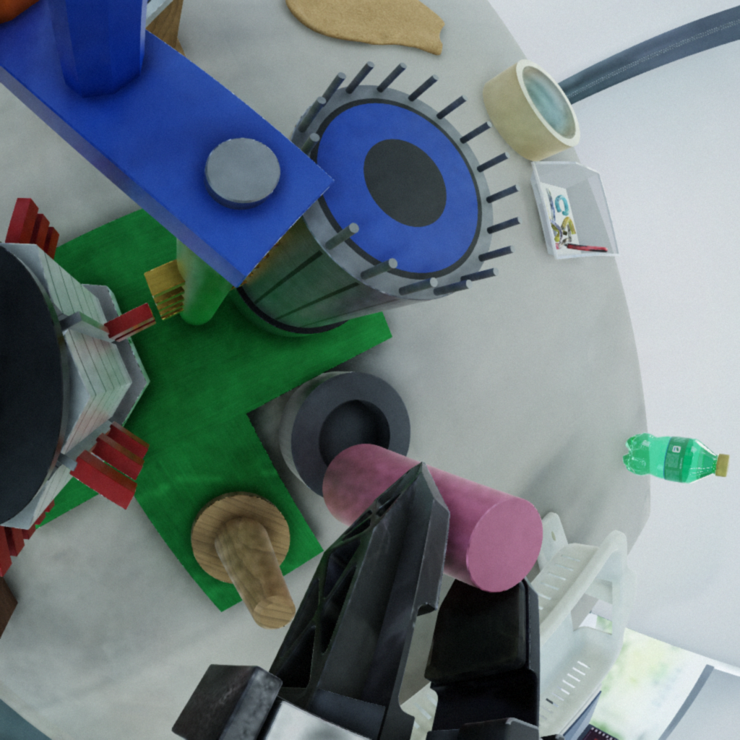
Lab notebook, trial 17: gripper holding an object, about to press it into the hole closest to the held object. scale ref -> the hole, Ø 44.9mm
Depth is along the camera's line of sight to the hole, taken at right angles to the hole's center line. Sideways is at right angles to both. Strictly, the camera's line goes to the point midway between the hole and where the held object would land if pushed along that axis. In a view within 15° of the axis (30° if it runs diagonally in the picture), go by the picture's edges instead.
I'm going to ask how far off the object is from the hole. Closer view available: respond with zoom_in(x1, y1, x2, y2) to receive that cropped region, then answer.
zoom_in(260, 280, 660, 680)
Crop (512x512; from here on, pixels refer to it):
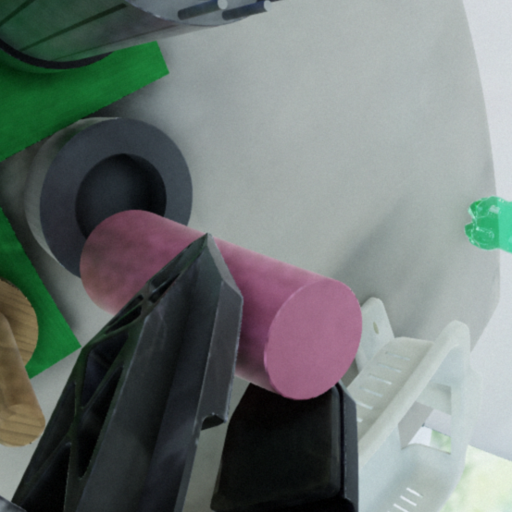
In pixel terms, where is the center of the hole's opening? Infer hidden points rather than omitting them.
(122, 204)
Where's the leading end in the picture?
(134, 264)
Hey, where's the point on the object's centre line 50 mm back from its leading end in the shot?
(192, 290)
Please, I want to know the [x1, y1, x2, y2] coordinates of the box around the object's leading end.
[79, 209, 185, 317]
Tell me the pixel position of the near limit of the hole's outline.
(81, 181)
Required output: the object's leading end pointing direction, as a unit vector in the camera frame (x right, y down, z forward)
[-0.34, 0.14, 0.93]
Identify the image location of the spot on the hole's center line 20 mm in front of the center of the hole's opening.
(145, 212)
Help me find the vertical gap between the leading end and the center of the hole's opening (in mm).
32.5 mm
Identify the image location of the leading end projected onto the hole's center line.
(161, 219)
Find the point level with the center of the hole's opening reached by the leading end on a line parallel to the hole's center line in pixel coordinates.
(99, 243)
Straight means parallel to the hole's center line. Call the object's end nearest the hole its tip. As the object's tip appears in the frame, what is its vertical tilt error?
Tip tilted down
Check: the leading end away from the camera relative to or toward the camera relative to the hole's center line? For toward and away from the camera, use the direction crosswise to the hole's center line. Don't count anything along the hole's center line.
toward
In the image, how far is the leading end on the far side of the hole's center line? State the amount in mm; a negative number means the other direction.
-1.7
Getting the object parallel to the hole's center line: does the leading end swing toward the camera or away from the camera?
toward
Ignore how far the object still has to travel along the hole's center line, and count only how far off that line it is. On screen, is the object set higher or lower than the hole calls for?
lower
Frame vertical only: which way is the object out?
Toward the bottom
